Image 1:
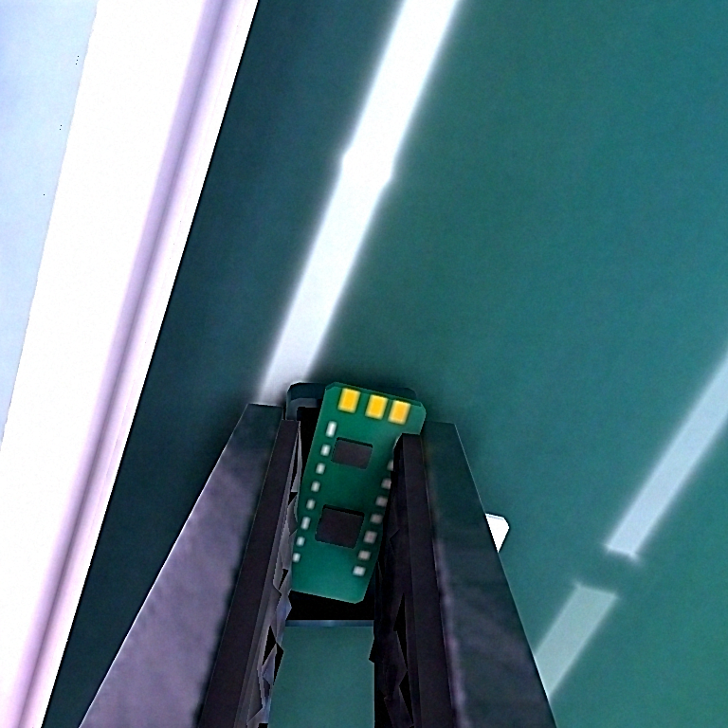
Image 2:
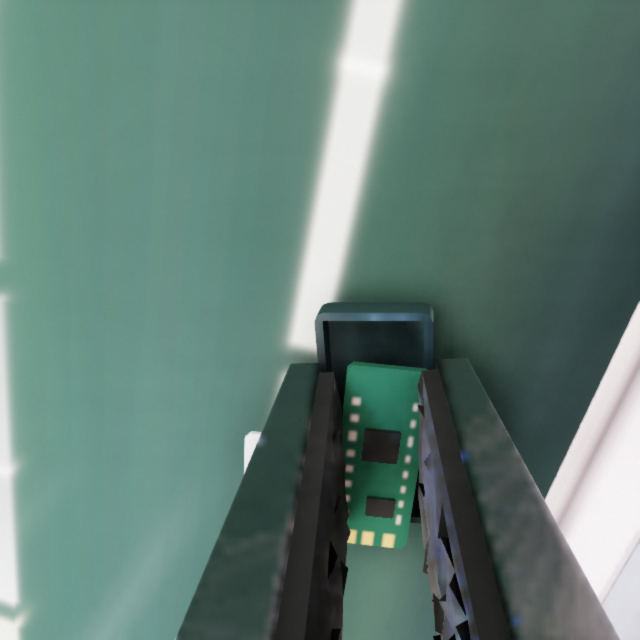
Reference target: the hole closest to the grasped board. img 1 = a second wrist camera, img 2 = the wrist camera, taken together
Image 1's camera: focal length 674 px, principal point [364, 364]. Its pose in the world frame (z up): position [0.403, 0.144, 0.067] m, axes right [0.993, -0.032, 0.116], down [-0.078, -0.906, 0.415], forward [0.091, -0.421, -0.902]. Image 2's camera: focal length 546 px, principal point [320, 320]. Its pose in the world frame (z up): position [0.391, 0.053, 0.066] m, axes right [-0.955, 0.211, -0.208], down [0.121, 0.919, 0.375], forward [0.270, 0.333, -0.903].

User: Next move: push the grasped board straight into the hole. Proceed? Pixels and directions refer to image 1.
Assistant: Not yet. Swing the grasped board's rear end 7.8 degrees right, pivoting on its leading end. Shift the grasped board 4.5 mm away from the camera. Then guide it straight in.
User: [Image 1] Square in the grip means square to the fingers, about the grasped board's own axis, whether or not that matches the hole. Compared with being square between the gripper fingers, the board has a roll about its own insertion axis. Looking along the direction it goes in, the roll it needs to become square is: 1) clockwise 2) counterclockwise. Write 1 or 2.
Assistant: 2
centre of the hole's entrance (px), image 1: [342, 522]
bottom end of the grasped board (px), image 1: [346, 497]
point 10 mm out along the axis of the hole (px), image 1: [350, 581]
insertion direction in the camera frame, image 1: [-0.12, -0.42, 0.90]
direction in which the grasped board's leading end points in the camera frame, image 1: [0.02, -0.42, 0.91]
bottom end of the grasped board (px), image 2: [378, 457]
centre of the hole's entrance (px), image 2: [377, 424]
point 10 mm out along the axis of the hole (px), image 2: [367, 469]
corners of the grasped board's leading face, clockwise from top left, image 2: [347, 360], [433, 368], [405, 543], [330, 535]
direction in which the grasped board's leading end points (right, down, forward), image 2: [0.08, -0.35, 0.93]
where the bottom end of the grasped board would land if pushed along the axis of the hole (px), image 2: [379, 452]
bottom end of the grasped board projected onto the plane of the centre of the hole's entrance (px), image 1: [345, 490]
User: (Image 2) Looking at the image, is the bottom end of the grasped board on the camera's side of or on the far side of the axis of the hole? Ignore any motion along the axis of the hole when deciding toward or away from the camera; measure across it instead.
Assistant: far side
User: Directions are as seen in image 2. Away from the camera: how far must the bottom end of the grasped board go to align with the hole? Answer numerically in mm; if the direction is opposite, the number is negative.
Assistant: -4.4
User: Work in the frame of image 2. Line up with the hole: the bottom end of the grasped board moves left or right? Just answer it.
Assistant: left
